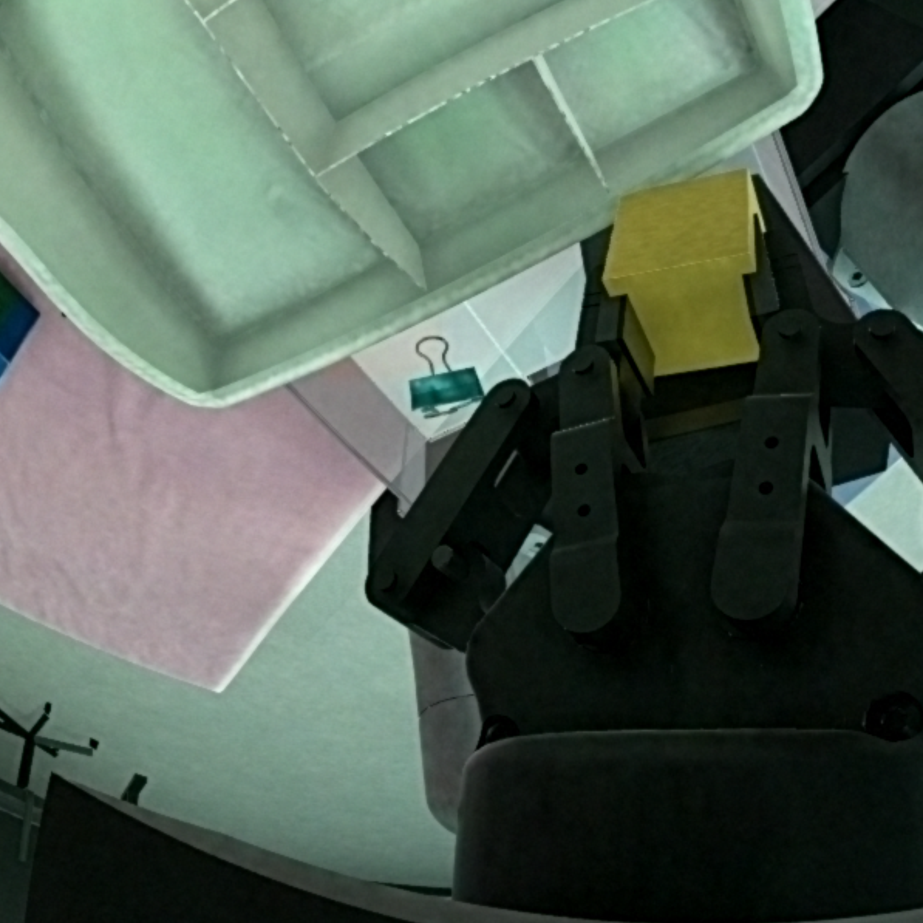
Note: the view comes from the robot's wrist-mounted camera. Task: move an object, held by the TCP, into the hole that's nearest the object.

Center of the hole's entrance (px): [695, 360]
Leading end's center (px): [715, 319]
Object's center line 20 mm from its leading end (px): [695, 266]
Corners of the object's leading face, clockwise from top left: [659, 287], [775, 266], [781, 357], [649, 377]
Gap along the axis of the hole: 10.9 mm
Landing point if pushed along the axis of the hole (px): [718, 349]
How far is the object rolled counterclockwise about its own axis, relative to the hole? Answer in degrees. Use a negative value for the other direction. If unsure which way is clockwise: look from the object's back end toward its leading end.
-17
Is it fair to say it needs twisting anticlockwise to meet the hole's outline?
Yes
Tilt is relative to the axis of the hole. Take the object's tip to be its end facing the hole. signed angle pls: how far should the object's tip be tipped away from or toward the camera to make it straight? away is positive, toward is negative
-4°
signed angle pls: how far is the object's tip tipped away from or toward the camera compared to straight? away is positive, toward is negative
+4°
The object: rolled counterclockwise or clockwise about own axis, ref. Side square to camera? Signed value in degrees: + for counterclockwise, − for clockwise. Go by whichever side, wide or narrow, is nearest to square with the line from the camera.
-15
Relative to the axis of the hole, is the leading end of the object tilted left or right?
Right
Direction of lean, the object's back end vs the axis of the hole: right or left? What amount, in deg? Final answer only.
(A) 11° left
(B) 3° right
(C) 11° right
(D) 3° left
A
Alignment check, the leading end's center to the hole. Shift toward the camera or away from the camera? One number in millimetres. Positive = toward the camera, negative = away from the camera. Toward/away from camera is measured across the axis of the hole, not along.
+3.6
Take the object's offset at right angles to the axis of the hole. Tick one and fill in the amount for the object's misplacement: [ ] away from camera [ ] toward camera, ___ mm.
Away from camera, 3.6 mm
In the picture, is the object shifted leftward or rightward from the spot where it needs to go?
It's shifted rightward.
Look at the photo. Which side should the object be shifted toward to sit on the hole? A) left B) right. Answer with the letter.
A
